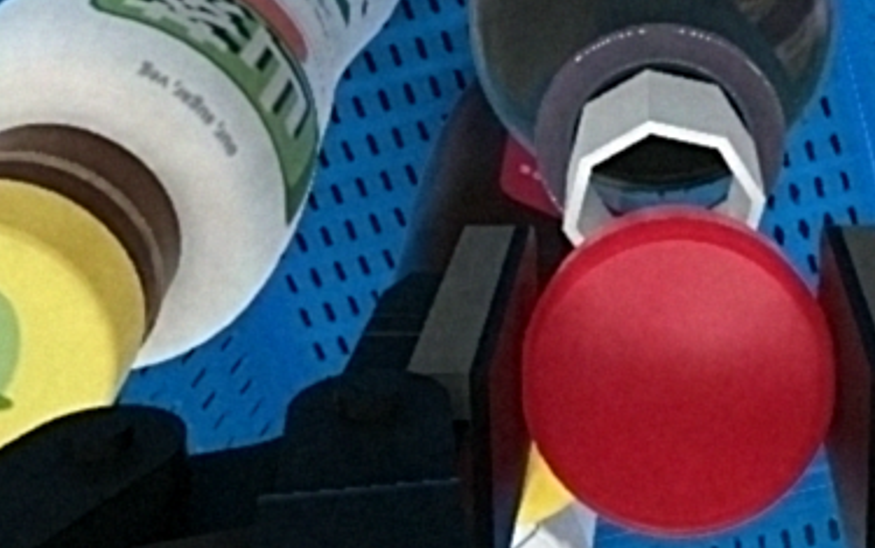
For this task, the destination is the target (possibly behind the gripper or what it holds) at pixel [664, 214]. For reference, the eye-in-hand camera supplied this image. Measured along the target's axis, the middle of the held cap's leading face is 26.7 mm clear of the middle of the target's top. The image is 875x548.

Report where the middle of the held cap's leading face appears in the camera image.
x=676, y=346

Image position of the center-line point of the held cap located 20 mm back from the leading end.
x=678, y=379

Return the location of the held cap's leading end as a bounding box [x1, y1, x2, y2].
[536, 206, 816, 487]

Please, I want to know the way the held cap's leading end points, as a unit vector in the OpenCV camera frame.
[0.00, 0.04, 1.00]

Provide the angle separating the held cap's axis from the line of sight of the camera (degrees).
9 degrees

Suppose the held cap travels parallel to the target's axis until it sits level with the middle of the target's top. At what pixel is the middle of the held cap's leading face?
x=669, y=234

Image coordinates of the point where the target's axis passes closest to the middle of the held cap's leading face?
x=670, y=324

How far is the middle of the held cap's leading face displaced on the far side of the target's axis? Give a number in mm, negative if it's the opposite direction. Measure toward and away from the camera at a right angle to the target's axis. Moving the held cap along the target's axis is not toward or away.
2.8

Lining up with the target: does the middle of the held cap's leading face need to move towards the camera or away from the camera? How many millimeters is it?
Towards, 2.8 mm

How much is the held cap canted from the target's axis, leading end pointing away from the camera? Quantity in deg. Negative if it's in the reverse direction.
22

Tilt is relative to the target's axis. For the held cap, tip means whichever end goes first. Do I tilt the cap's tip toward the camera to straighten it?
Yes.
